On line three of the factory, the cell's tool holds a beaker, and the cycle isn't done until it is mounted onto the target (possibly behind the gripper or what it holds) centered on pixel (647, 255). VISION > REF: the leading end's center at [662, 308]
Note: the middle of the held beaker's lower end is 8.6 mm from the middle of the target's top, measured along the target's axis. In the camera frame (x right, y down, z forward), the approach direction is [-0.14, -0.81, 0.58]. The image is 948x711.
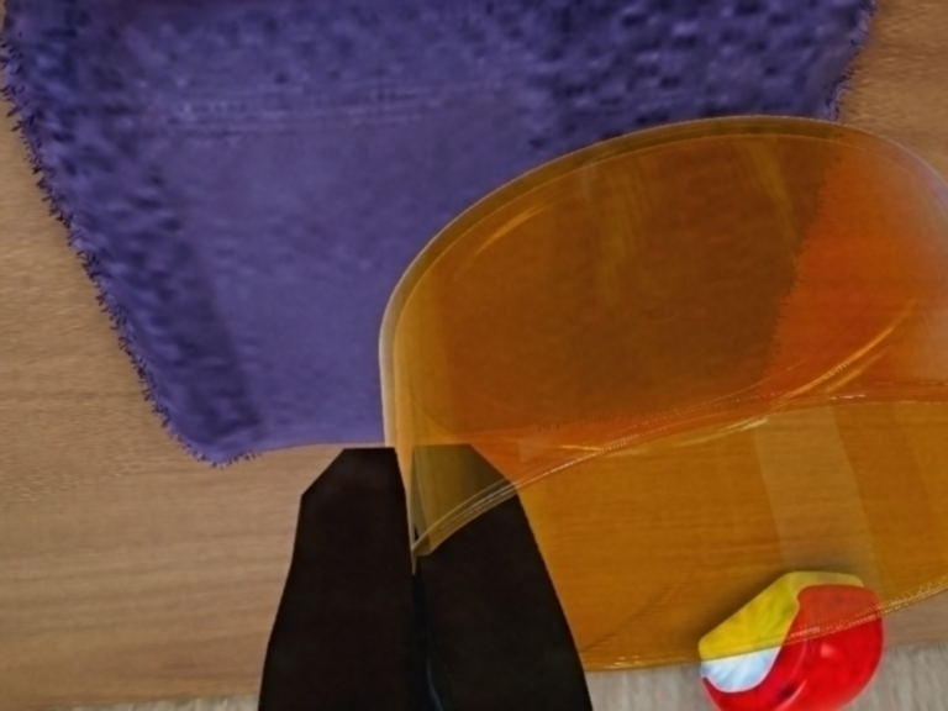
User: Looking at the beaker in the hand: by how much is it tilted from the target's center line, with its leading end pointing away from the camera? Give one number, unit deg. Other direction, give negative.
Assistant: -4
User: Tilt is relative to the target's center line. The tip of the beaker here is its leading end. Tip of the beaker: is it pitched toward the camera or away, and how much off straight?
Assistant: Toward, 4°
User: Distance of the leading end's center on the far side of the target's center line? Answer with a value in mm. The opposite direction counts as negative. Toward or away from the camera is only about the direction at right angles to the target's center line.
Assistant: +1.6
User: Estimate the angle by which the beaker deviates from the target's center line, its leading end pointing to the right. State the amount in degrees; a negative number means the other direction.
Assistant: +2
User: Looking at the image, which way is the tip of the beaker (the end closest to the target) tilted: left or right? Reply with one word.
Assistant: right
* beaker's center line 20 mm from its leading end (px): [695, 433]
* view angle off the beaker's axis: 58 deg
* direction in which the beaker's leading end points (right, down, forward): [-0.13, -0.84, 0.52]
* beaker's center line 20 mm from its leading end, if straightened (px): [699, 427]
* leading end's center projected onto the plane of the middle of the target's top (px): [648, 262]
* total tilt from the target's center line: 4 deg
